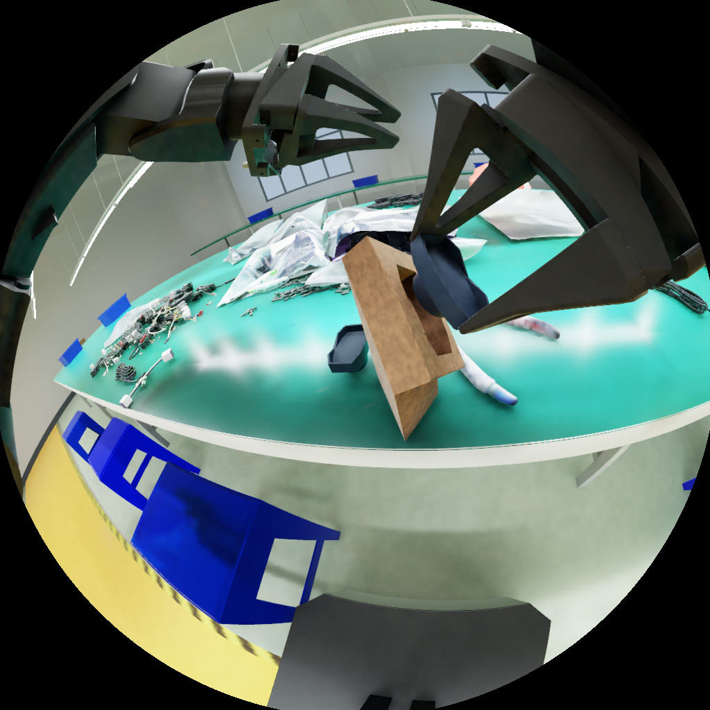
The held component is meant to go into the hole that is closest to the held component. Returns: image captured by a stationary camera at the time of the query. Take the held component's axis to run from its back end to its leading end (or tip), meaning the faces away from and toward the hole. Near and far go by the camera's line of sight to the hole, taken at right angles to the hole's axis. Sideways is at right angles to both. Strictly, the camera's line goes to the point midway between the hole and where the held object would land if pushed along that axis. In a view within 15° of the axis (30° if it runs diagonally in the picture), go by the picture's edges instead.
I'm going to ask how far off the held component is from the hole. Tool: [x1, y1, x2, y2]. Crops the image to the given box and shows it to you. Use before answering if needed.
[350, 180, 530, 360]
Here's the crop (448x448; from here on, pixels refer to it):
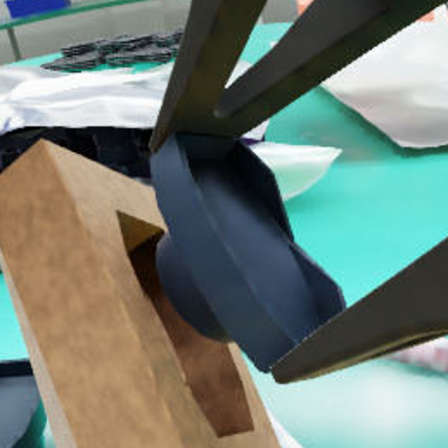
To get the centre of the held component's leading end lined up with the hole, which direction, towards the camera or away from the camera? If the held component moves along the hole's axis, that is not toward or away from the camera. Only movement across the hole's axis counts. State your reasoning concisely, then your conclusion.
Leading end at (200, 289), hole at (189, 320)
Gap along the axis ≈ 7.0 mm
Pushed straight in, it lands at (175, 304)
Its miss has a component of 3.7 px towards the camera
Scale that way ≈ 1.54 px/mm
Offset = 3.7 / 1.54 = 2.4 mm
Answer: Away
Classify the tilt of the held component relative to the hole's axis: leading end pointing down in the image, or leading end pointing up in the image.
Down
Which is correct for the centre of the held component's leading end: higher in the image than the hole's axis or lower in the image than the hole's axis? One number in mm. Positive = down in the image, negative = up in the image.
-4.6
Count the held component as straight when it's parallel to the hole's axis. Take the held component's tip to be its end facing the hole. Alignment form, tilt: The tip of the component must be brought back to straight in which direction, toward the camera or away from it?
The tip must be brought back 22° toward the camera.
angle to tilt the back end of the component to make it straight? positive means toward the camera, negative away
-22°
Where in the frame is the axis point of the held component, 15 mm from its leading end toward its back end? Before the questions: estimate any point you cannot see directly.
(241, 251)
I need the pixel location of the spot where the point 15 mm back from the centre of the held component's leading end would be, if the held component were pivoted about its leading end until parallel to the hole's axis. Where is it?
(257, 255)
